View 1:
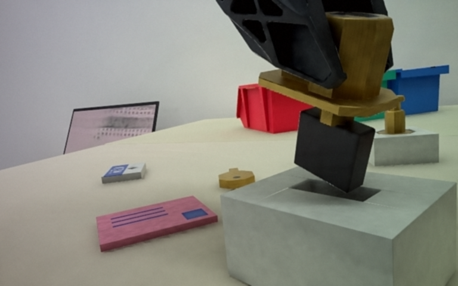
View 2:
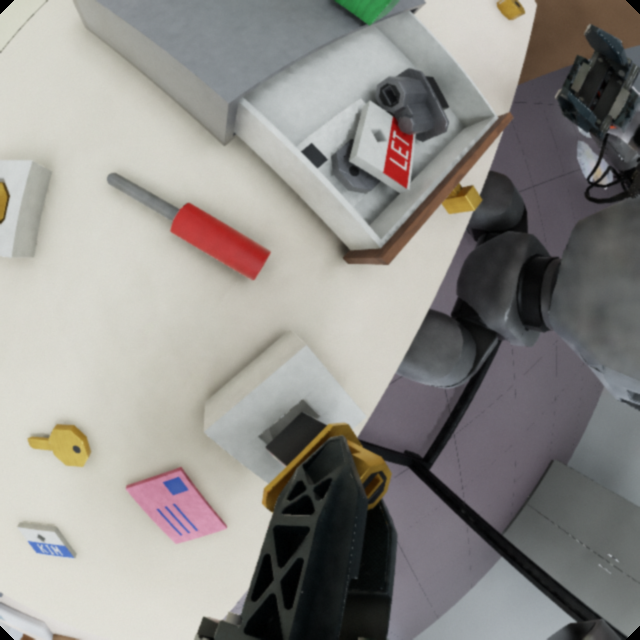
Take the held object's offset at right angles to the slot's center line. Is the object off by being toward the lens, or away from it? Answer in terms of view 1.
Away from the lens, 1.6 mm.

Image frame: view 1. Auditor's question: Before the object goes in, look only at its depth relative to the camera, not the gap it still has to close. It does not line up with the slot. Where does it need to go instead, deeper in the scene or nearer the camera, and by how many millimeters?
Nearer the camera, 1.6 mm

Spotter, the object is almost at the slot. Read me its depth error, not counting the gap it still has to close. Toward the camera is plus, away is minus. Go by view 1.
-1.6 mm

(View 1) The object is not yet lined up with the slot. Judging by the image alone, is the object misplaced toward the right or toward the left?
Toward the left

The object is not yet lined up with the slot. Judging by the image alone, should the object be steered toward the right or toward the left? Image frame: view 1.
Toward the right

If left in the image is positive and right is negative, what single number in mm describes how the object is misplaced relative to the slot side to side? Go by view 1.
+2.1 mm

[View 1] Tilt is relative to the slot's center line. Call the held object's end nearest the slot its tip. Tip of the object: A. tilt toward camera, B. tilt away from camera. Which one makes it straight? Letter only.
A

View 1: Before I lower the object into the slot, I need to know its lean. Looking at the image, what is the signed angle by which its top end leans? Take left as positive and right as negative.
-10.9°

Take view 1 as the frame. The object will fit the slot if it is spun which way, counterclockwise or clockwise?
counterclockwise
